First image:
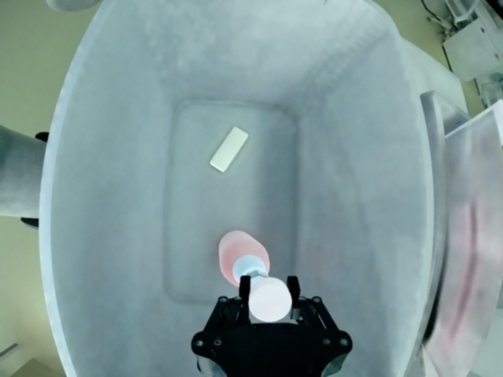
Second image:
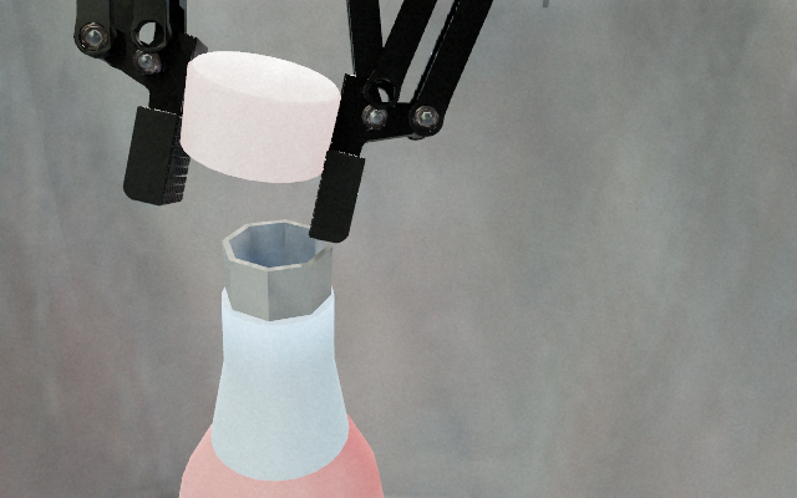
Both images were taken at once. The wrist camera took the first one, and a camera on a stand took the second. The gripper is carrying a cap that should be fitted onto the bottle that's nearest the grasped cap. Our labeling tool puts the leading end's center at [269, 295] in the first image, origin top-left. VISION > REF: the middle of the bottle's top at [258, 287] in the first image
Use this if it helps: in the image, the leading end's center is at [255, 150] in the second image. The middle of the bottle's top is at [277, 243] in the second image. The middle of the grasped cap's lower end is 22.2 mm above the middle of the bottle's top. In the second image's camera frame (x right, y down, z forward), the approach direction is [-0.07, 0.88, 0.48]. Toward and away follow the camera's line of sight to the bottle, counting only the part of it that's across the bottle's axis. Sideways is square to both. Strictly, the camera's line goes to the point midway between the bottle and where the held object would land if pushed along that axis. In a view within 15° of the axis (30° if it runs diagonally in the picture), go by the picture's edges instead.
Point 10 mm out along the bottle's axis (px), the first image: [260, 291]
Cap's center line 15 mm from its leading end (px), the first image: [270, 303]
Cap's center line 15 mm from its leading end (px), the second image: [266, 80]
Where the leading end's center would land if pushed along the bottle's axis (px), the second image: [259, 244]
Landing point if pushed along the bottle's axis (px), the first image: [263, 286]
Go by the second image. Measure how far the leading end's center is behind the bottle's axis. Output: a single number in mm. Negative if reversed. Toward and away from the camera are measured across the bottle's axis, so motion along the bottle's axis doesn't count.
-0.1
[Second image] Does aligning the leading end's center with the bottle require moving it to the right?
Yes
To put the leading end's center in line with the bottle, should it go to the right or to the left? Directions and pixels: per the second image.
Right
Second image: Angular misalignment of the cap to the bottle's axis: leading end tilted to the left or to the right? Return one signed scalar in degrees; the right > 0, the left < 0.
-10
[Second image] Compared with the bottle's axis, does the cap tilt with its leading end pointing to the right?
No
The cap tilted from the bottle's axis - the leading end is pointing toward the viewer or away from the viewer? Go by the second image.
Away
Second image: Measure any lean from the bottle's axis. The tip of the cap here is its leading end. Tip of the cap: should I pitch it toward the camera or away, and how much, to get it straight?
Toward, 2°
